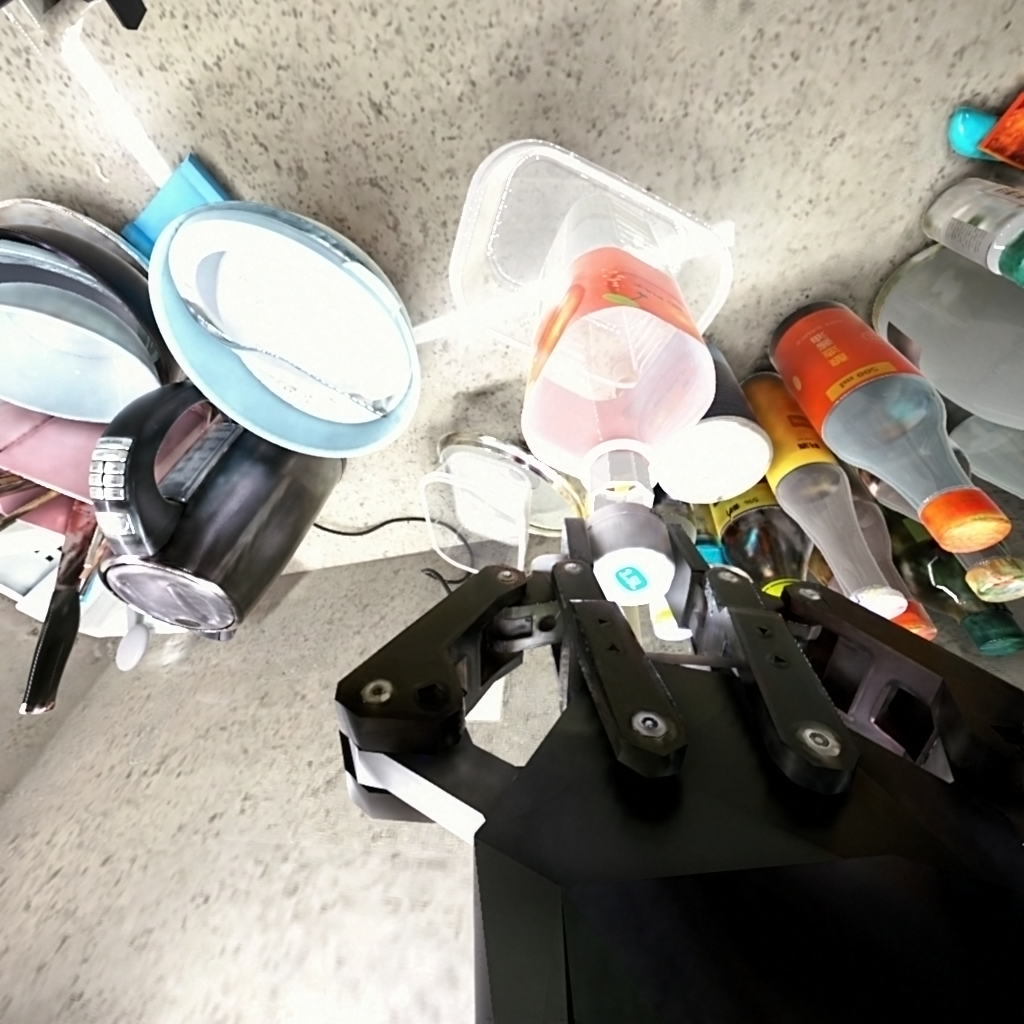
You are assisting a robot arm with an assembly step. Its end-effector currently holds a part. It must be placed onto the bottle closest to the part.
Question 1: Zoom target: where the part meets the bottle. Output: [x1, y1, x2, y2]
[550, 450, 720, 620]
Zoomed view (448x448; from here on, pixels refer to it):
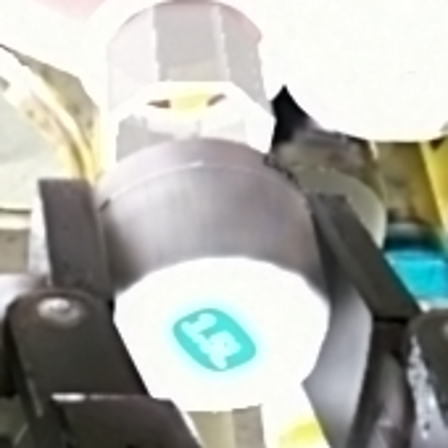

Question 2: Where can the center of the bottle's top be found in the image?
(185, 143)

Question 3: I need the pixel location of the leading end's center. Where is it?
(193, 221)

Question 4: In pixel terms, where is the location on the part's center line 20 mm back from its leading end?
(212, 327)

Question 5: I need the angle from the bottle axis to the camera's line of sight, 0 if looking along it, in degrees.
45.0°

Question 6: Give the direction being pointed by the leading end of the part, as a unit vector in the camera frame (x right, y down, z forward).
[0.07, -0.65, 0.76]

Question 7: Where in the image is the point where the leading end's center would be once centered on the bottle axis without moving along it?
(192, 213)

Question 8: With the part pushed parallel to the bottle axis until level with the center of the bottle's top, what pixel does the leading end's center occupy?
(185, 151)

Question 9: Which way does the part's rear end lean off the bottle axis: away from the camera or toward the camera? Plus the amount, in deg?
Toward, 5.0°

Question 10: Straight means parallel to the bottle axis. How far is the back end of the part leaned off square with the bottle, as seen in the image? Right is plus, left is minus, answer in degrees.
2.8°

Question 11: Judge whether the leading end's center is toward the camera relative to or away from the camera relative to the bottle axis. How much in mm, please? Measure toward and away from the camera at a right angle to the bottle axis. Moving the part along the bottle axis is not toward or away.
Away, 1.8 mm

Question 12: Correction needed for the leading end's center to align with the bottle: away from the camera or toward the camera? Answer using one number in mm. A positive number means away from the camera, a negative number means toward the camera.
-1.8

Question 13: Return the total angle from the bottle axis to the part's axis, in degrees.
5.8°
